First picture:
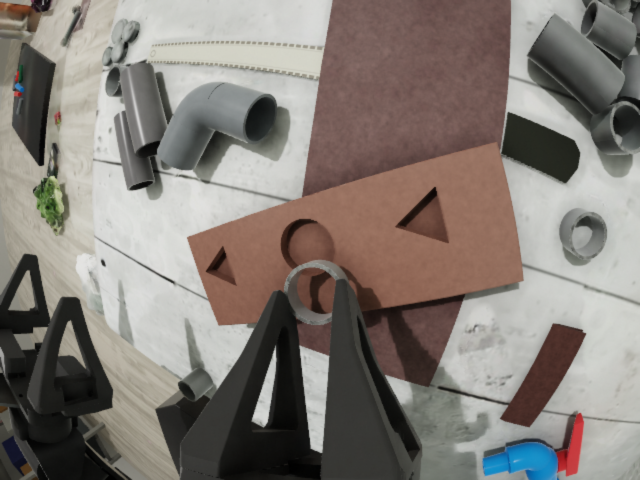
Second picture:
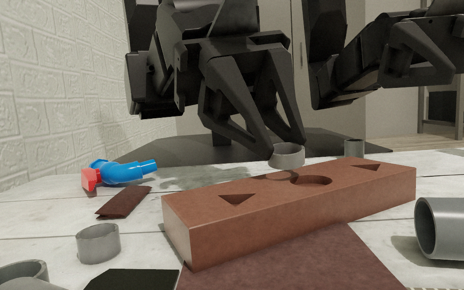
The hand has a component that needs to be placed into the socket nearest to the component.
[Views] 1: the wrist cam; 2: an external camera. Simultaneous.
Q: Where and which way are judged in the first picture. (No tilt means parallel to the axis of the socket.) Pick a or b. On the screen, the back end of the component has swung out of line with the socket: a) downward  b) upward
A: b
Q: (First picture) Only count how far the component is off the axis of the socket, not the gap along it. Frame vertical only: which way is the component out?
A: Toward the bottom
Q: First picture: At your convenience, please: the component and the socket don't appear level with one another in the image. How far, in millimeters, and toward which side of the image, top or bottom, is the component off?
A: Toward the bottom, 15.5 mm
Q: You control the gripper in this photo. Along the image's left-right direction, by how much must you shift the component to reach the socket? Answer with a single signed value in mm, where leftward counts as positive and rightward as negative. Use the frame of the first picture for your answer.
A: +12.1 mm
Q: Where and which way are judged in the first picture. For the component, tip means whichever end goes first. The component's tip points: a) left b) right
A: a
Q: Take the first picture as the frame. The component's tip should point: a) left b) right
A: b
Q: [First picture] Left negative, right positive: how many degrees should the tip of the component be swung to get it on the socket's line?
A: 3°
